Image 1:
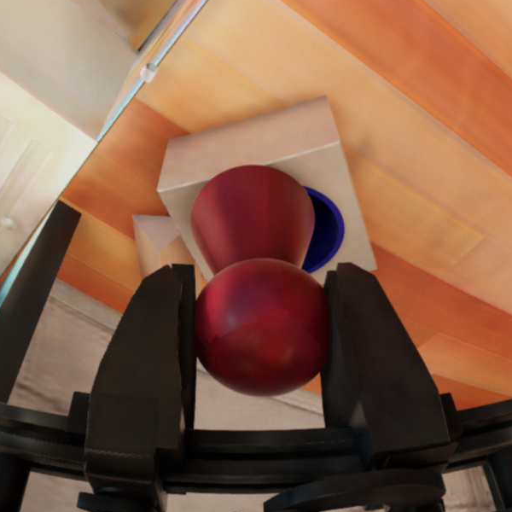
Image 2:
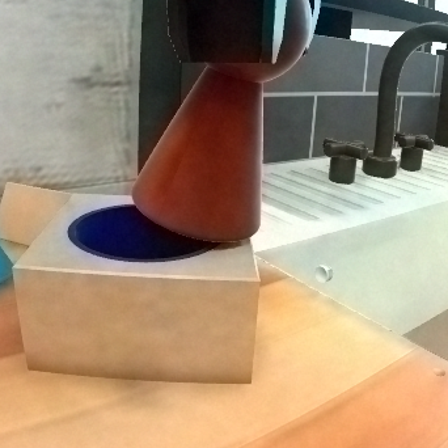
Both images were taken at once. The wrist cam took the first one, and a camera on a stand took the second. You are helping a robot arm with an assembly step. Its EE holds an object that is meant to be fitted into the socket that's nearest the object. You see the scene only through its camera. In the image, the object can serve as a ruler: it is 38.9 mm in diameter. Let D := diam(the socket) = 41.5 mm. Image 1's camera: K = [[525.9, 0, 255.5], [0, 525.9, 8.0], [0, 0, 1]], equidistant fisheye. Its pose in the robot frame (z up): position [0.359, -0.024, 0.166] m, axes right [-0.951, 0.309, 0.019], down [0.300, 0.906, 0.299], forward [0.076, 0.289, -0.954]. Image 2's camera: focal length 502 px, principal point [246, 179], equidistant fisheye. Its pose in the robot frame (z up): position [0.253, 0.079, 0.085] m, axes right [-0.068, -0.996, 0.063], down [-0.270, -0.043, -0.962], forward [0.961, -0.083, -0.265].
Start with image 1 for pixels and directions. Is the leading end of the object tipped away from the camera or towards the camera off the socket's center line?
away
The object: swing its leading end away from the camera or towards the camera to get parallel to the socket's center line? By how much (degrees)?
14.2° towards
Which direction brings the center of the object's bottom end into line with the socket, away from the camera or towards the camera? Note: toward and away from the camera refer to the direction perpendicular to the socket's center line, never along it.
away
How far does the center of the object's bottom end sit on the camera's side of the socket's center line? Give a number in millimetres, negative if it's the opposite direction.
12.4
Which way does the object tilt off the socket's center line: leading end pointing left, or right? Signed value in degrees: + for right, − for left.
-2.0
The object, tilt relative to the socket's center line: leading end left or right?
left
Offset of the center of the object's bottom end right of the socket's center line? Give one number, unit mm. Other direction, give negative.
-7.6
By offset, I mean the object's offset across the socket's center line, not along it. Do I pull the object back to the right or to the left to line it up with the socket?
right
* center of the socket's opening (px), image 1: [276, 236]
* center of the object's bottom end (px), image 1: [252, 220]
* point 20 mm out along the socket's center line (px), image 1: [280, 278]
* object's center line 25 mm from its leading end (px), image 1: [255, 259]
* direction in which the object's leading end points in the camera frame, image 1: [-0.04, -0.05, 1.00]
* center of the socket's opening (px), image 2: [146, 228]
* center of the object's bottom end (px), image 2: [195, 208]
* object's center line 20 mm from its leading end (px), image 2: [214, 145]
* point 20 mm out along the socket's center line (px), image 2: [146, 161]
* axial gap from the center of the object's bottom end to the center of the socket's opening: 5.3 mm
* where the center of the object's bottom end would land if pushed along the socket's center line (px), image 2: [194, 225]
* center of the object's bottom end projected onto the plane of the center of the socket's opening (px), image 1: [252, 209]
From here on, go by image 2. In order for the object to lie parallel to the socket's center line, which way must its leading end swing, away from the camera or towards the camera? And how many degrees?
6.7° towards
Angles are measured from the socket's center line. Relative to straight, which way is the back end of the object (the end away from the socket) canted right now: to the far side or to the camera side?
Camera side
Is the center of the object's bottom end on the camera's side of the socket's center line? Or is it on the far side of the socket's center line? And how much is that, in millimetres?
3.1 mm to the far side
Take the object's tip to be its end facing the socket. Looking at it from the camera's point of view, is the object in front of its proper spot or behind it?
behind
